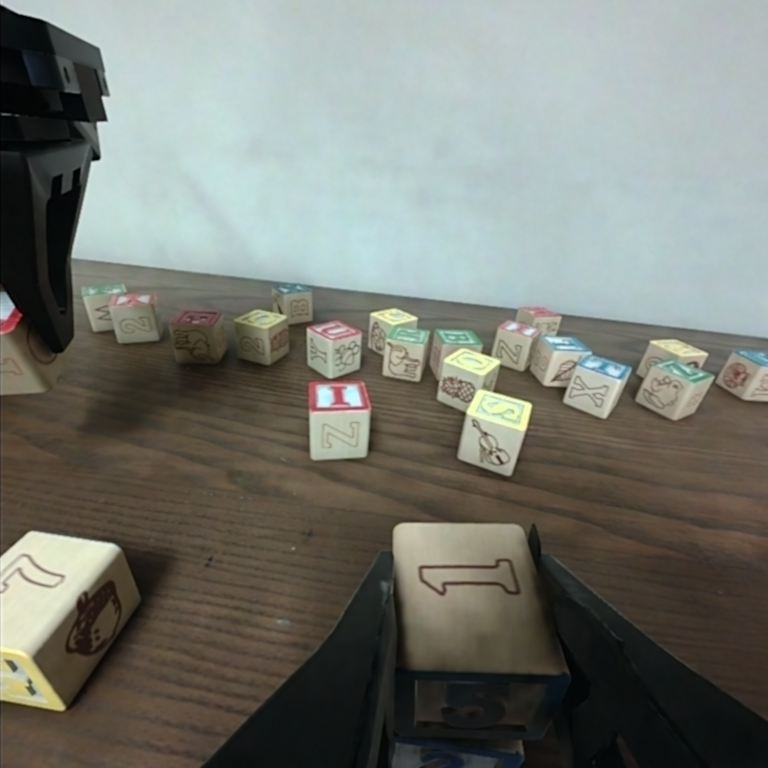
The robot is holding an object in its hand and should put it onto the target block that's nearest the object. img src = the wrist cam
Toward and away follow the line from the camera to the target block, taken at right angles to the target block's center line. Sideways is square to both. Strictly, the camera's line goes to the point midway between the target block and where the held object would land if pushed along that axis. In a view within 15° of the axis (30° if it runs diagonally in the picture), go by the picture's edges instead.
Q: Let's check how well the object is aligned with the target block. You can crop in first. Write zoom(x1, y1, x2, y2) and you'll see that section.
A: zoom(320, 458, 630, 768)
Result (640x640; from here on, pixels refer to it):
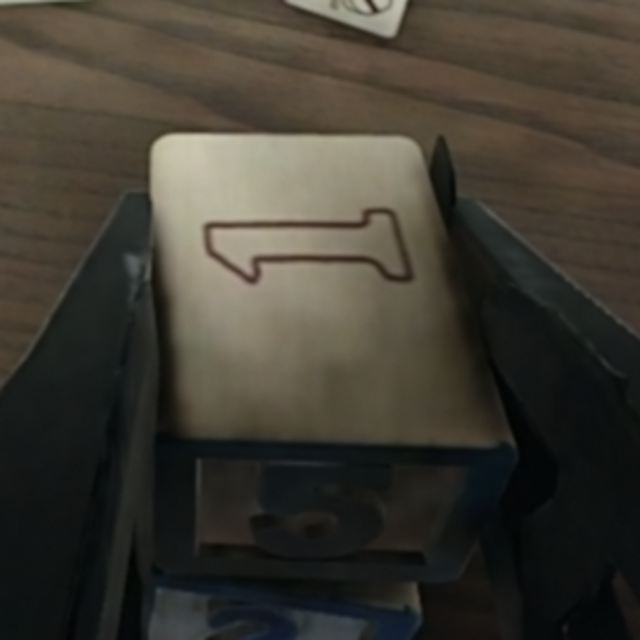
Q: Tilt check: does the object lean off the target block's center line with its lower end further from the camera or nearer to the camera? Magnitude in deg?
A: 5° further
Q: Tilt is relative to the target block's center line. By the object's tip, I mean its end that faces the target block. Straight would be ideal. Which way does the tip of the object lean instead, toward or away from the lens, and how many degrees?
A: Away from the lens, 5°
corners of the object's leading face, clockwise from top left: [158, 279], [383, 283], [455, 586], [155, 575]
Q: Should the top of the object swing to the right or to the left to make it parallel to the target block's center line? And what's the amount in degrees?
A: 5° right
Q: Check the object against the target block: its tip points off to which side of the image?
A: Right
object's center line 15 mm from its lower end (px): [294, 342]
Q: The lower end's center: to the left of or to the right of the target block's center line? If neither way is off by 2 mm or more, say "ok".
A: ok
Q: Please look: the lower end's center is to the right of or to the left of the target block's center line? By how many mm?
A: 0.6 mm right
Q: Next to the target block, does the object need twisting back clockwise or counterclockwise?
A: clockwise
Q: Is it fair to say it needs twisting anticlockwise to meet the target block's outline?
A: No
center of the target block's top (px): [273, 426]
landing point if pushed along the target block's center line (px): [279, 426]
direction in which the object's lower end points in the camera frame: [0.04, 0.85, 0.52]
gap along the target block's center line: 3.7 mm
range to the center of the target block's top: 11.7 cm
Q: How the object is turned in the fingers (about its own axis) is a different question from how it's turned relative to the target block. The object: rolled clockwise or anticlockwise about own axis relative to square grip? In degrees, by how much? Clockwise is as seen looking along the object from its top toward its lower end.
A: 2° anticlockwise
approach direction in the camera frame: [-0.08, 0.87, 0.49]
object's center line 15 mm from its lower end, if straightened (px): [309, 337]
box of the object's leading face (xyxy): [155, 279, 455, 586]
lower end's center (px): [284, 410]
